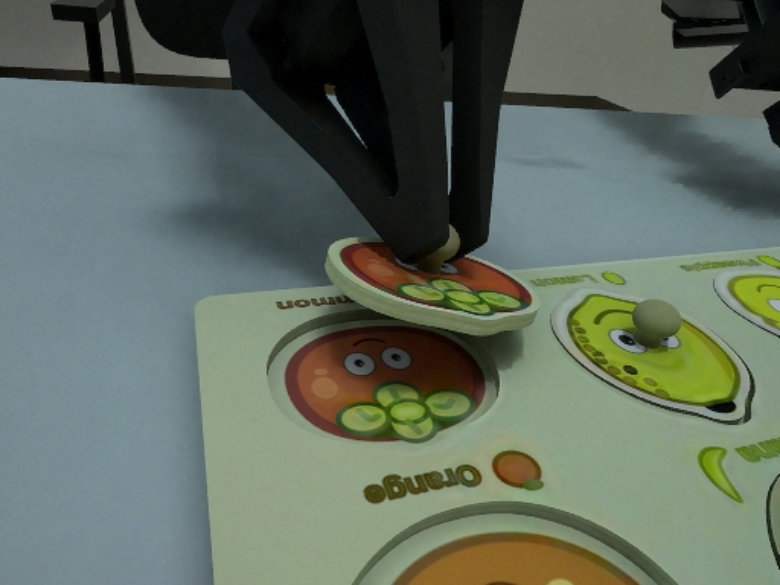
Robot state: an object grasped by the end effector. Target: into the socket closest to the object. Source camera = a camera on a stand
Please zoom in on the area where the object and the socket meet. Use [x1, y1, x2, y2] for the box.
[160, 80, 630, 550]
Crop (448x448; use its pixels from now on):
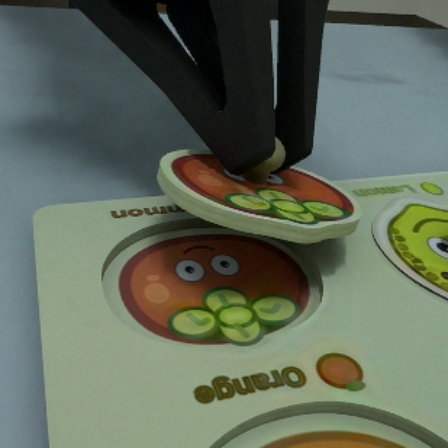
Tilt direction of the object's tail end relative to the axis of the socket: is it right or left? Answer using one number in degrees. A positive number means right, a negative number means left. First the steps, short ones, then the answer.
Leading end at x=259, y=196
10 mm back along its center line: x=270, y=160
If it were straight, that would be at x=265, y=162
The difference has a component of 4.7 px right
At about 4.04 px/mm, that's 4.7 / 4.04 = 1.2 mm
Its tail end leans asin(1.2 / 10) = 7° that way, so its leading end points left
Answer: +7
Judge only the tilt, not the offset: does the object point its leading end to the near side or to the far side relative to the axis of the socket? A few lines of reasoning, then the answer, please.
If it were straight, the object would be seen about 59° from end-on
It's seen about 71° from end-on
Its tail end leans 71 - 59 = 12° to the far side, so its leading end points to the near side
Answer: near side
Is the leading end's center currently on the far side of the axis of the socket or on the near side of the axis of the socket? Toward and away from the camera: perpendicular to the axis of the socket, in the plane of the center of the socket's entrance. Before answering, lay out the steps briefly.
Leading end at x=259, y=196, socket at x=214, y=271
Gap along the axis ≈ 13.9 mm
Pushed straight in, it lands at x=252, y=240
Its miss has a component of 37.0 px to the far side
Scale that way ≈ 2.38 px/mm
Offset = 37.0 / 2.38 = 15.5 mm
Answer: far side
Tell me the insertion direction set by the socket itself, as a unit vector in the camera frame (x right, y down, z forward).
[-0.11, 0.84, 0.53]
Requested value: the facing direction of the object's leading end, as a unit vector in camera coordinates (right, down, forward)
[-0.24, 0.90, 0.36]
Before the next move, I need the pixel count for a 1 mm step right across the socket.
4.1
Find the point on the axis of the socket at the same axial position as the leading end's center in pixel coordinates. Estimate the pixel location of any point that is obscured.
x=220, y=225
